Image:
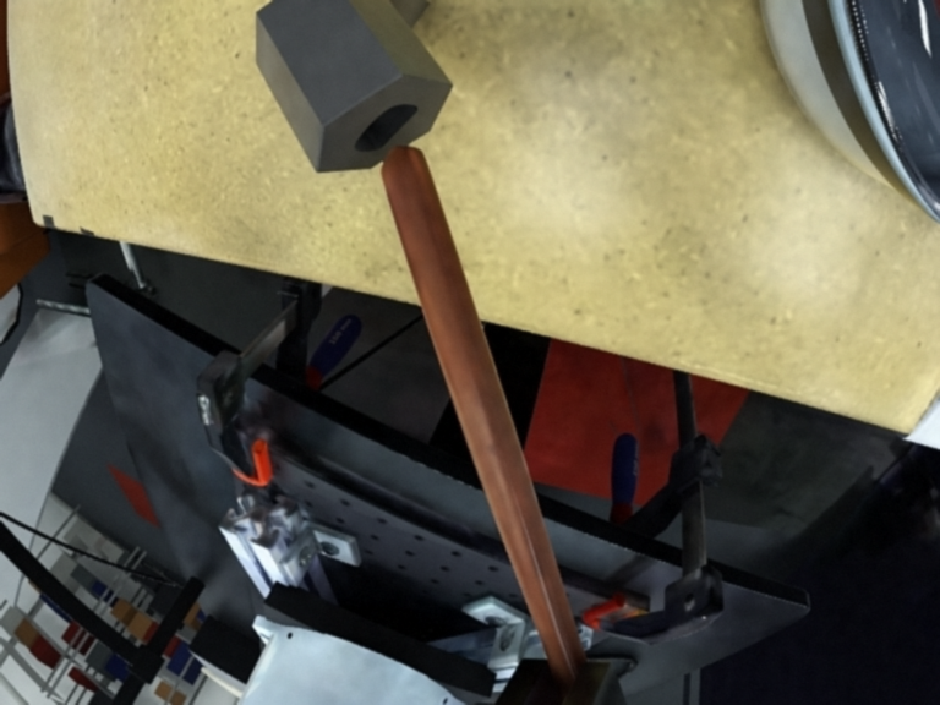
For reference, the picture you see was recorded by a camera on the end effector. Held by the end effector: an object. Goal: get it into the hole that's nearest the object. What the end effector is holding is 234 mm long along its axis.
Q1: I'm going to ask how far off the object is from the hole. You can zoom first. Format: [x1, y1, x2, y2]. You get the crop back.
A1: [290, 40, 570, 320]
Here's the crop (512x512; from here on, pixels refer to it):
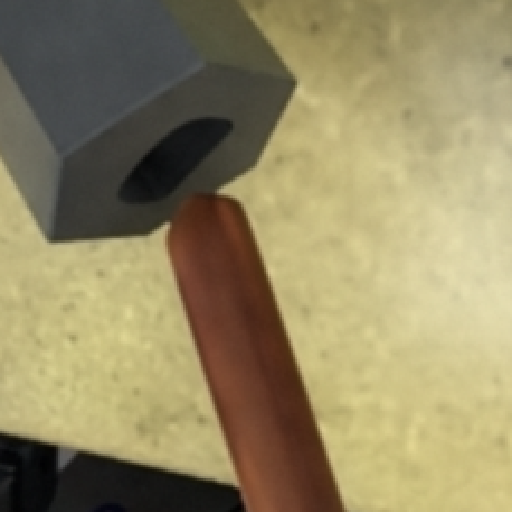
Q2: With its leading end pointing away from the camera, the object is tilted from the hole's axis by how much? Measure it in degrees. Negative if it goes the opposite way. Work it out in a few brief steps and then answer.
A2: If it were straight, the object would be seen about 66° from end-on
It's seen about 62° from end-on
Its tail end leans 66 - 62 = 4° closer to the camera, so its leading end points farther from the camera
=> +4
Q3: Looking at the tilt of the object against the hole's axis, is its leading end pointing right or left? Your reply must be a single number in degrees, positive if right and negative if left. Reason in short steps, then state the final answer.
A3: Leading end at (194, 197)
30 mm back along its center line: (265, 418)
If it were straight, that would be at (318, 397)
The difference has a component of 55.6 px left
At about 8.58 px/mm, that's 55.6 / 8.58 = 6.5 mm
Its tail end leans asin(6.5 / 30) = 13° that way, so its leading end points right
=> +13
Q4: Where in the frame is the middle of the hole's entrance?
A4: (171, 161)
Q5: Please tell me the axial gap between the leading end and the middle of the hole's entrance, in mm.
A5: 5.9
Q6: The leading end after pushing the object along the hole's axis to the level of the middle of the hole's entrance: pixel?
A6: (171, 161)
